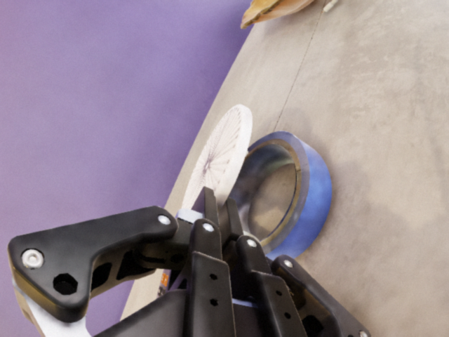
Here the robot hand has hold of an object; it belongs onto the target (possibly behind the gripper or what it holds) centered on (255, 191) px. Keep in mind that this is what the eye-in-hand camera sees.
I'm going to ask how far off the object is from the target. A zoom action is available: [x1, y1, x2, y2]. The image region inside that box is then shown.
[130, 60, 400, 330]
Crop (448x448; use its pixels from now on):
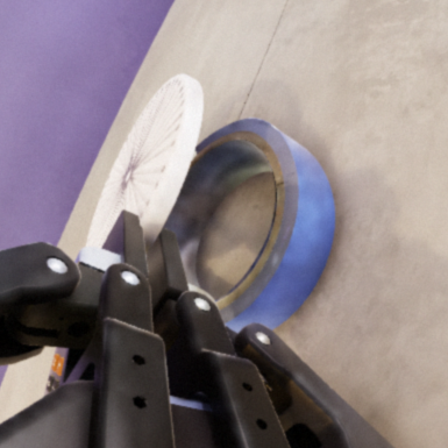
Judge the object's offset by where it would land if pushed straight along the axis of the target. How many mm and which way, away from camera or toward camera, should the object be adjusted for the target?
25.0 mm toward the camera.
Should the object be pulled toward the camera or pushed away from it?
pulled
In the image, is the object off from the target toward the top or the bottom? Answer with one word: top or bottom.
top
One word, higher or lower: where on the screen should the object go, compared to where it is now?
lower
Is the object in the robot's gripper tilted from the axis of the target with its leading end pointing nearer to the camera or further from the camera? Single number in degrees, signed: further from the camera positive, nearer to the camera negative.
-10
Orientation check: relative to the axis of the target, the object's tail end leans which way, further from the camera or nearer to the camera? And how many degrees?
10 degrees further
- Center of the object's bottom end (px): [143, 183]
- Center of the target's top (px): [208, 218]
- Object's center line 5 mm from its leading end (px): [133, 178]
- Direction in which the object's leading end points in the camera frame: [0.88, 0.40, 0.28]
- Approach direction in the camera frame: [0.81, 0.38, 0.44]
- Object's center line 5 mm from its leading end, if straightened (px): [134, 179]
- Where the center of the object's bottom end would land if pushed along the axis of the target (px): [182, 201]
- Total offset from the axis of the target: 25.1 mm
